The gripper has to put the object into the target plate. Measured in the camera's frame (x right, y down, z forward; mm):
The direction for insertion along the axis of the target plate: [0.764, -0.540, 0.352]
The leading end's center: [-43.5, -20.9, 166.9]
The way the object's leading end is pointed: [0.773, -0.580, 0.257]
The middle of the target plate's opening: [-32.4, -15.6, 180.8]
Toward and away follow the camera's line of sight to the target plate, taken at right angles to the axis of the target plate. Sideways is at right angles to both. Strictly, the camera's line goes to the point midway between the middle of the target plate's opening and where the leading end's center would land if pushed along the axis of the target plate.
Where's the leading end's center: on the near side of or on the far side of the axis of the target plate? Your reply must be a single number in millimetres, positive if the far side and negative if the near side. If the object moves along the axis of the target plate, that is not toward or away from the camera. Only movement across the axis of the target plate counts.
-8
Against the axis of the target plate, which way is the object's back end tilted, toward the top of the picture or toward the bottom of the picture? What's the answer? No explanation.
down
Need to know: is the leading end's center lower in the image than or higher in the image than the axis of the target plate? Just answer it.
higher
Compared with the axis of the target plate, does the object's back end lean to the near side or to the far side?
far side
